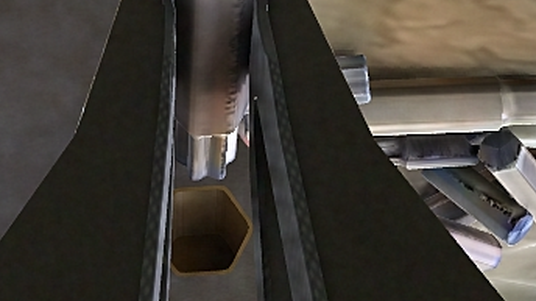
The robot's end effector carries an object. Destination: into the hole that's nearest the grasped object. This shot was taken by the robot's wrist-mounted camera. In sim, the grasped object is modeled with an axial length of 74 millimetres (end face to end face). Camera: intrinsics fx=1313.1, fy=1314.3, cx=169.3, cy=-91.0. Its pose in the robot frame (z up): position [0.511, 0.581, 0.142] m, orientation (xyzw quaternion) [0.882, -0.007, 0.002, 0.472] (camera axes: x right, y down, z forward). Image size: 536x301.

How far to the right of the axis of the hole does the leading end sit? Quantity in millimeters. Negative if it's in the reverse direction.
0.2
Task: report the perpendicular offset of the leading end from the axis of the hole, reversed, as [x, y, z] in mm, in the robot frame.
[-0.2, 0.0, -0.1]
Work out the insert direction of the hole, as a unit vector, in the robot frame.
[0.00, -1.00, 0.00]
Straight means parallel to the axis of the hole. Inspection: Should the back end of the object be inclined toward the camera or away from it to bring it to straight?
The back end should be inclined 9° toward the camera.
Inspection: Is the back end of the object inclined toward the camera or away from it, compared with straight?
The back end is inclined 9° away from the camera.
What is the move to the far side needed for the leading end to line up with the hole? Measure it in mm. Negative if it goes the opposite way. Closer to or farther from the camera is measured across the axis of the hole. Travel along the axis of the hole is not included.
0.1
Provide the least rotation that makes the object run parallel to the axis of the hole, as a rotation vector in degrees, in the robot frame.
[9, 0, 1]
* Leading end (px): [205, 159]
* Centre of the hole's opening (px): [201, 230]
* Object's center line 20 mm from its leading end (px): [209, 73]
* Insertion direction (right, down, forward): [0.01, 0.56, 0.83]
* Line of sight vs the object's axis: 32°
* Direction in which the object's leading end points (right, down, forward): [-0.01, 0.68, 0.73]
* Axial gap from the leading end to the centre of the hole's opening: 28.0 mm
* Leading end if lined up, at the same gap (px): [203, 158]
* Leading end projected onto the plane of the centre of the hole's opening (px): [203, 230]
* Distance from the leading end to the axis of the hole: 0.3 mm
